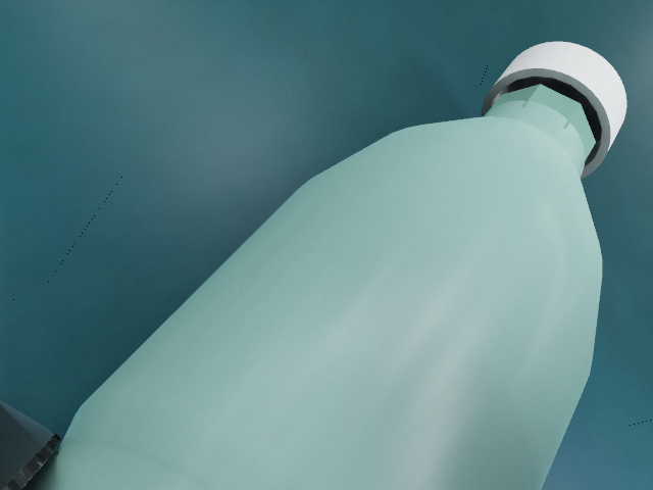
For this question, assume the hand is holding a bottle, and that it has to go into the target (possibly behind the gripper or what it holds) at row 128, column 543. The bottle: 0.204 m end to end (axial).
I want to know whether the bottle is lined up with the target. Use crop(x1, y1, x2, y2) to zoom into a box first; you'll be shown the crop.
crop(263, 0, 653, 390)
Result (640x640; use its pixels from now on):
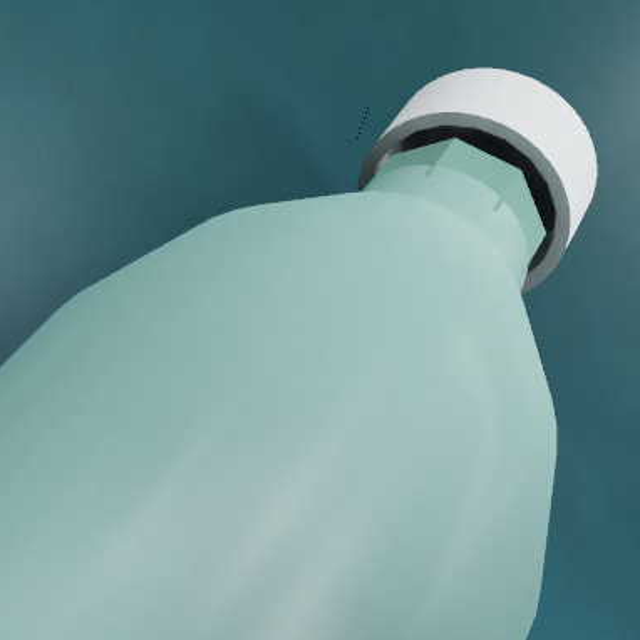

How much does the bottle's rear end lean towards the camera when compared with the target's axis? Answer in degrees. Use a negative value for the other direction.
+1

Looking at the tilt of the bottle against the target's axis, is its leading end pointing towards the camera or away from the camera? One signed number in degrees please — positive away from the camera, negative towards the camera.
+1
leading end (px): (454, 220)
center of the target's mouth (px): (459, 211)
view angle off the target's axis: 35 deg
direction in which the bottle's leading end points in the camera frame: [0.51, -0.57, 0.65]
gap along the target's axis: 0.0032 m
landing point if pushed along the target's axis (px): (461, 209)
